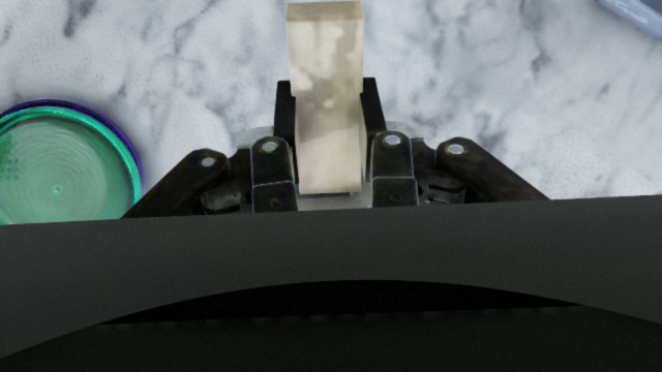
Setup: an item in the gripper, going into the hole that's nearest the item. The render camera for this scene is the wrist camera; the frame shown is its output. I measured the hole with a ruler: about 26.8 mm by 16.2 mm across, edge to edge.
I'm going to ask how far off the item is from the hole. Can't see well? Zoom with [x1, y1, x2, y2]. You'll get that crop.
[150, 0, 490, 340]
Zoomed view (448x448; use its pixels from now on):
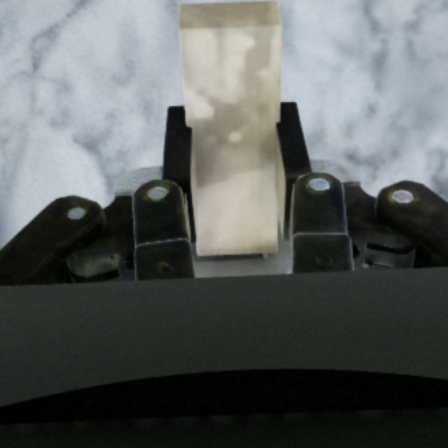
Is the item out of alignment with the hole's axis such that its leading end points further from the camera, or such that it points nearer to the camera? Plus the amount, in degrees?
Nearer, 4.4°
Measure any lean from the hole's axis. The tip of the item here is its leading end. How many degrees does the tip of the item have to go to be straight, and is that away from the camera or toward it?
4.4°, away from the camera
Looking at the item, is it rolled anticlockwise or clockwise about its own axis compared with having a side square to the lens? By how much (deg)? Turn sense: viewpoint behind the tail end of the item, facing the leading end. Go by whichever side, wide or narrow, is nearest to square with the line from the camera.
Anticlockwise, 0.6°
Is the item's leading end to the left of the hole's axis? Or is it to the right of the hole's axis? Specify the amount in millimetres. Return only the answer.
Right, 4.0 mm
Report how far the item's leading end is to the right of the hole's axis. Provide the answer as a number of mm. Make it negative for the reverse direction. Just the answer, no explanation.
4.0
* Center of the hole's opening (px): (224, 241)
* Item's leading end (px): (236, 239)
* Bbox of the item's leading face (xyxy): [197, 223, 277, 256]
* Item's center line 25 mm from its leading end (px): (234, 176)
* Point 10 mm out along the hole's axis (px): (223, 219)
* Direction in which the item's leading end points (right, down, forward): [0.02, 0.74, 0.67]
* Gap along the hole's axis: 1.2 mm
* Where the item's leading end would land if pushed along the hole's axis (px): (236, 242)
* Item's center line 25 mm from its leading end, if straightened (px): (234, 180)
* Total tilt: 4.4°
